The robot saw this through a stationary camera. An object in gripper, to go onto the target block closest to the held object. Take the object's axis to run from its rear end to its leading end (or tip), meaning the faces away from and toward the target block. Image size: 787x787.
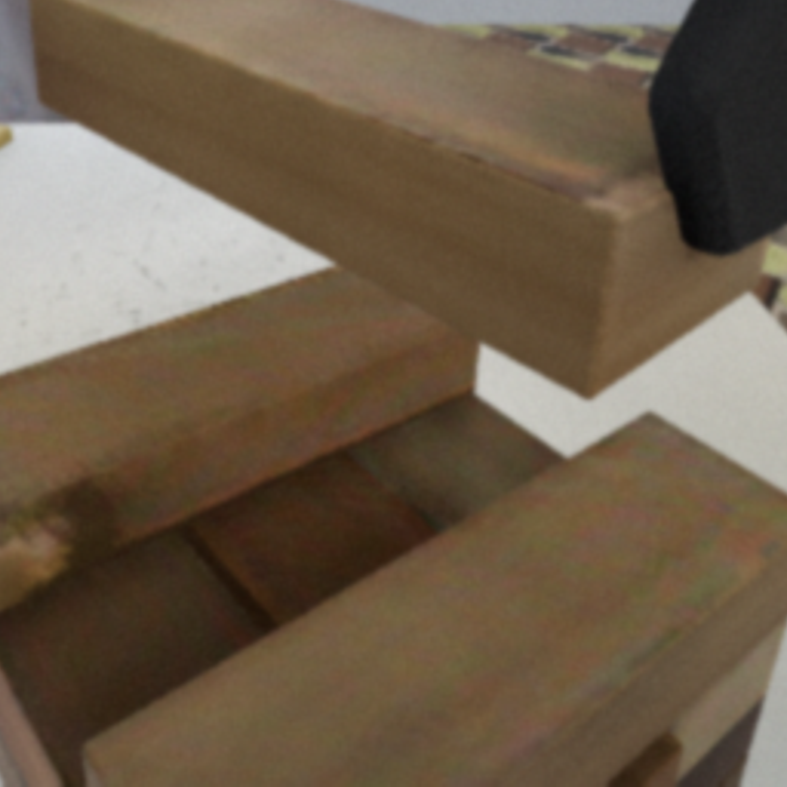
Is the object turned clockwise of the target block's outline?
No.
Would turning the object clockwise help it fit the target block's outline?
Yes.
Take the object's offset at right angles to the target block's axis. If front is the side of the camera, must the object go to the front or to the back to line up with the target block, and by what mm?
To the back, 2.6 mm.
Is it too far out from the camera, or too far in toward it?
Too far in toward the camera, 2.6 mm.
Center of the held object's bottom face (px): [340, 180]
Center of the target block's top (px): [341, 554]
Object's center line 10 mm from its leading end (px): [343, 73]
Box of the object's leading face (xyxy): [36, 66, 760, 405]
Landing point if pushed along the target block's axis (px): [331, 571]
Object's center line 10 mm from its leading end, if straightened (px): [343, 73]
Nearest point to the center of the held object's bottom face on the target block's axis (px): [353, 169]
